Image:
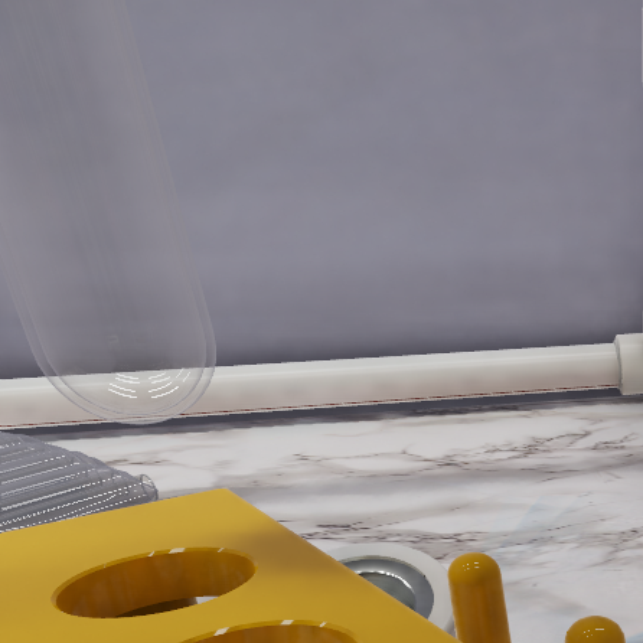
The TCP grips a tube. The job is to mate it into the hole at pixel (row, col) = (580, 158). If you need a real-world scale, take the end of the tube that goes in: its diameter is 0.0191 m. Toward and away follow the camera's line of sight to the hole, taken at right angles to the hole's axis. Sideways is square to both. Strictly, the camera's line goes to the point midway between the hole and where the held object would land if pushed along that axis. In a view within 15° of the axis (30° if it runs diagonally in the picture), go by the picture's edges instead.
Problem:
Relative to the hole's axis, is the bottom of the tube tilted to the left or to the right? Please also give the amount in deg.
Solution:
1° right
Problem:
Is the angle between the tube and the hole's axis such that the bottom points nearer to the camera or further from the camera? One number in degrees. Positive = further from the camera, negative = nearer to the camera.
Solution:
5
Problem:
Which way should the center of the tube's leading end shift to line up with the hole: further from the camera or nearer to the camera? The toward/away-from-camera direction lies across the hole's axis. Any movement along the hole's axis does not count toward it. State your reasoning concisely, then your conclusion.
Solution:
Bottom at (150, 420), hole at (158, 580)
Gap along the axis ≈ 16.6 mm
Pushed straight in, it lands at (187, 545)
Its miss has a component of 29.5 px further from the camera
Scale that way ≈ 2.52 px/mm
Offset = 29.5 / 2.52 = 11.7 mm
=> Nearer
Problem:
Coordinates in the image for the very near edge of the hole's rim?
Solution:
(166, 611)
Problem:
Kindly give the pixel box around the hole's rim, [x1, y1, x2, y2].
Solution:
[54, 548, 254, 617]
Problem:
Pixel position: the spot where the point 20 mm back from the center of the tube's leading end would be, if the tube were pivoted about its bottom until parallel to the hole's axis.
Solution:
(99, 246)
